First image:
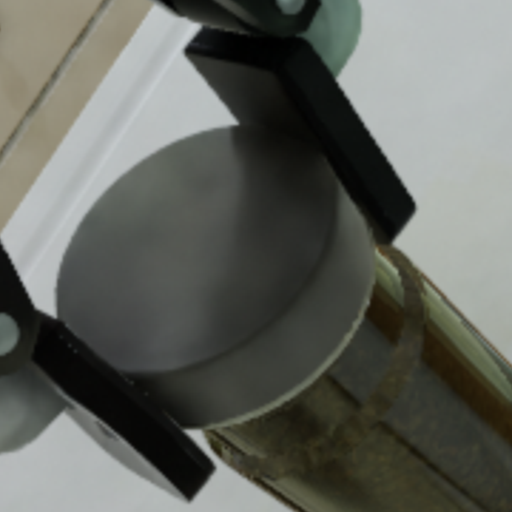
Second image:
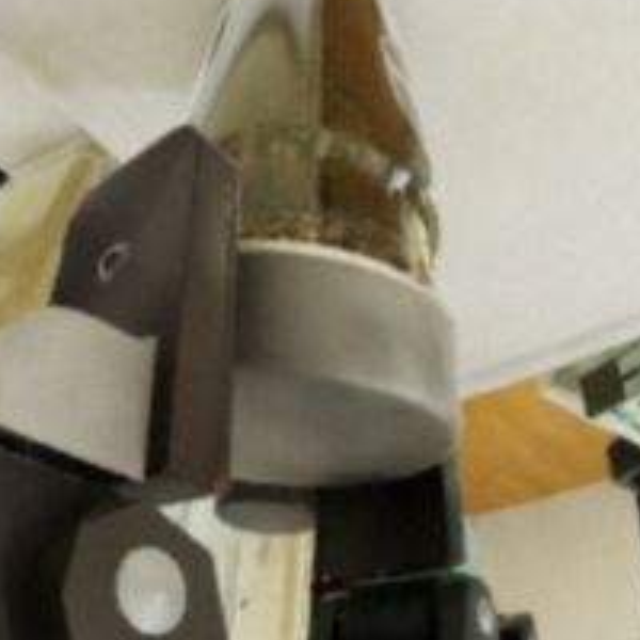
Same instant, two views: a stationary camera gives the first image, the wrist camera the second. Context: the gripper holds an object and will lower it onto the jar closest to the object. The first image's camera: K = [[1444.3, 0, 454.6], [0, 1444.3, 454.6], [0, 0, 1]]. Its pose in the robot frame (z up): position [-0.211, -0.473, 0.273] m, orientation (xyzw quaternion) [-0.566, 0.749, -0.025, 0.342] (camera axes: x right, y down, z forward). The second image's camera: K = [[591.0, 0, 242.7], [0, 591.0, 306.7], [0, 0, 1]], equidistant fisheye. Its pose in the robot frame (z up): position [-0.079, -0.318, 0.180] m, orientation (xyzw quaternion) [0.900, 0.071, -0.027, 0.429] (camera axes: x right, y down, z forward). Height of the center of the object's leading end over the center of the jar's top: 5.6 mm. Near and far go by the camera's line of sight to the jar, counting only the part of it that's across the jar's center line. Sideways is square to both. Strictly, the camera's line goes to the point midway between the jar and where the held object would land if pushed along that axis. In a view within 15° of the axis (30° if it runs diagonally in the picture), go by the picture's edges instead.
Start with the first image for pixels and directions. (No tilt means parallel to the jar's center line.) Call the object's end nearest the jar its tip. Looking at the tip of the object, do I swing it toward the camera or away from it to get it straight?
Toward
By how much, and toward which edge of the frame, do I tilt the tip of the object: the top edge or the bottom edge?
8° toward the top edge
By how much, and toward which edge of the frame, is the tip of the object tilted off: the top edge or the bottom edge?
8° toward the bottom edge
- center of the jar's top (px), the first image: (260, 312)
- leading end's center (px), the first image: (235, 299)
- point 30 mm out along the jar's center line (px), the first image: (129, 201)
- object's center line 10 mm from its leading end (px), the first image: (203, 258)
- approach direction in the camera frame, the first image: [0.48, 0.43, 0.76]
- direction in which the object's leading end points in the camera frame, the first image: [0.33, 0.49, 0.81]
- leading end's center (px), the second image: (281, 343)
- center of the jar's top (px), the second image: (290, 313)
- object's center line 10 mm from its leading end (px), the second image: (274, 417)
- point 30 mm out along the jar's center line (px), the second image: (271, 528)
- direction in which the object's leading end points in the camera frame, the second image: [0.11, -0.86, 0.49]
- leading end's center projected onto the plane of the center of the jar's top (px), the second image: (284, 310)
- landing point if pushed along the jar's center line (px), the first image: (257, 318)
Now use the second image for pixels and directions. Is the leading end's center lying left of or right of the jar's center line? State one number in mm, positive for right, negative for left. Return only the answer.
-0.8
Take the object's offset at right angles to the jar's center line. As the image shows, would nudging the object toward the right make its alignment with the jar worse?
No
